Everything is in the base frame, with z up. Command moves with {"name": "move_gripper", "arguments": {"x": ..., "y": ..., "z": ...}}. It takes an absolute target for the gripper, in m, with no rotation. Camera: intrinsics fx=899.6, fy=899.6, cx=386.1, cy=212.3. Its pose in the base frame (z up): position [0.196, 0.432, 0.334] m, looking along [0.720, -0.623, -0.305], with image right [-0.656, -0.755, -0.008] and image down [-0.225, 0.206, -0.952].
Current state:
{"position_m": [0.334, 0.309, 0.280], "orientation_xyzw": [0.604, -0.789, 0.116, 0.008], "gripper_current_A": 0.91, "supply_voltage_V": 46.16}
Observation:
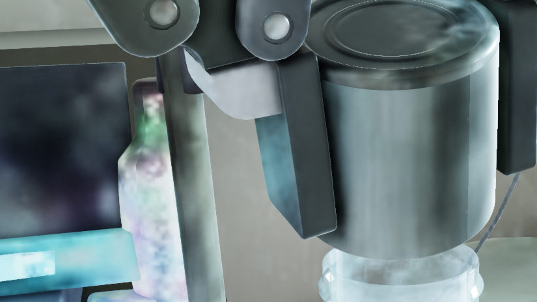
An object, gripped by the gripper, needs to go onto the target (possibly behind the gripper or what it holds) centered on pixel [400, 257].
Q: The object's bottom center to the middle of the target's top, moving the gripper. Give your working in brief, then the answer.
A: Now at [0.334, 0.309, 0.280]
Move by [-0.002, 0.001, -0.013]
x: 0.334 - 0.002 = 0.332
y: 0.309 + 0.001 = 0.310
z: 0.280 - 0.013 = 0.267
Final answer: {"name": "move_gripper", "arguments": {"x": 0.332, "y": 0.310, "z": 0.267}}

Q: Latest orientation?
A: [0.604, -0.789, 0.116, 0.008]

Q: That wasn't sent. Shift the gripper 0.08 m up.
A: {"name": "move_gripper", "arguments": {"x": 0.334, "y": 0.309, "z": 0.360}}
